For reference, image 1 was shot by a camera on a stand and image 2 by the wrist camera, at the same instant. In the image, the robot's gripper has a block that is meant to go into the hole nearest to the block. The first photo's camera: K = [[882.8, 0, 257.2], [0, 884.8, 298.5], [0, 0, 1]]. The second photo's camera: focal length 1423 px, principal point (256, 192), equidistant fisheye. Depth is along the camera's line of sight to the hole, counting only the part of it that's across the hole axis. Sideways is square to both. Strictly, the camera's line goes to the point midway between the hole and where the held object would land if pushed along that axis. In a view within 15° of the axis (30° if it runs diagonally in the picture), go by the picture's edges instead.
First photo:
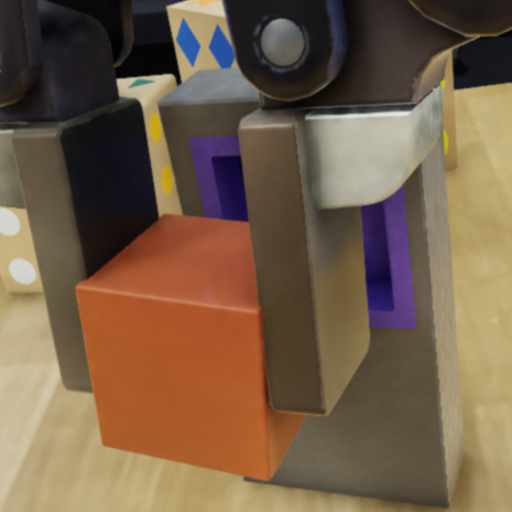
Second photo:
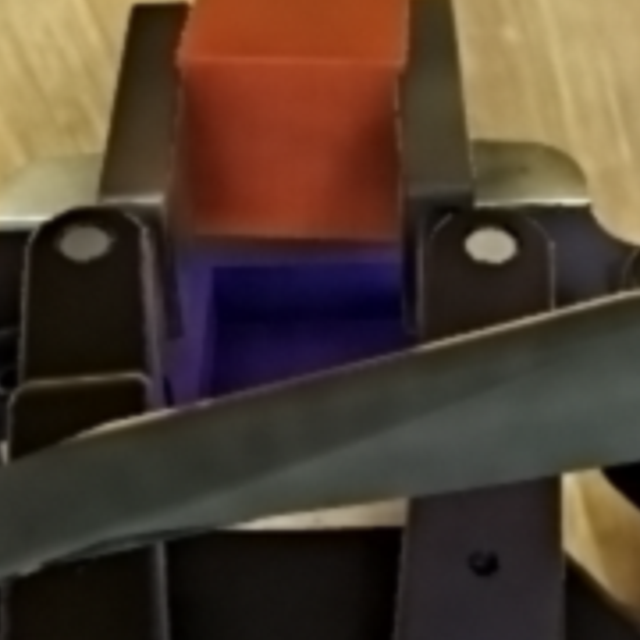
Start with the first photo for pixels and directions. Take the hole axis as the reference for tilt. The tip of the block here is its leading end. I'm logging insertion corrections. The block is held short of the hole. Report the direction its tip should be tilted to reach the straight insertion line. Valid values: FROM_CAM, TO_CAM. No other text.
TO_CAM
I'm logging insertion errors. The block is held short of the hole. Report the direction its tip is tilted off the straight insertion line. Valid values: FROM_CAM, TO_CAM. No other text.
FROM_CAM
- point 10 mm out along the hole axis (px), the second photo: (310, 268)
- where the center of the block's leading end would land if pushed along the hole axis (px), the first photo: (301, 221)
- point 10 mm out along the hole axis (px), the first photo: (284, 261)
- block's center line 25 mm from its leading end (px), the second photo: (299, 3)
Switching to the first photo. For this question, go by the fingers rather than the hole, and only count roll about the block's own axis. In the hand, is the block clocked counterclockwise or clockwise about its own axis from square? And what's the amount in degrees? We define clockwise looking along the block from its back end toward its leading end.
clockwise, 5 deg
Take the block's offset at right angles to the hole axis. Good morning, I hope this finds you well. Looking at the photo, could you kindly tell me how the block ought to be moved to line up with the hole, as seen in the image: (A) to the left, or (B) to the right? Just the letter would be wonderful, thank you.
B
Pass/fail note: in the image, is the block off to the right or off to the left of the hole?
Off to the left
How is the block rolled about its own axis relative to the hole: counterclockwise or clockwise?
clockwise
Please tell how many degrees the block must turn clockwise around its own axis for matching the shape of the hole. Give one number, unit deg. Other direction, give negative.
-5
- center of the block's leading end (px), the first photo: (247, 297)
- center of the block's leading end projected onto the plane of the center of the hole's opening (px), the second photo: (313, 338)
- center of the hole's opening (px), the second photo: (313, 327)
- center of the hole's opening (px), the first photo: (303, 234)
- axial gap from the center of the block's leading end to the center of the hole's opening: 26.1 mm
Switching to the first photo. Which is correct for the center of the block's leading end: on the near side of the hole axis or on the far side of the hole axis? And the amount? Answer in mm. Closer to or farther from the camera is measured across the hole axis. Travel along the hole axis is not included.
near side, 2.0 mm
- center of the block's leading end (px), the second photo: (306, 177)
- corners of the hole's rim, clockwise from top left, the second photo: (211, 266), (415, 261), (428, 395), (197, 400)
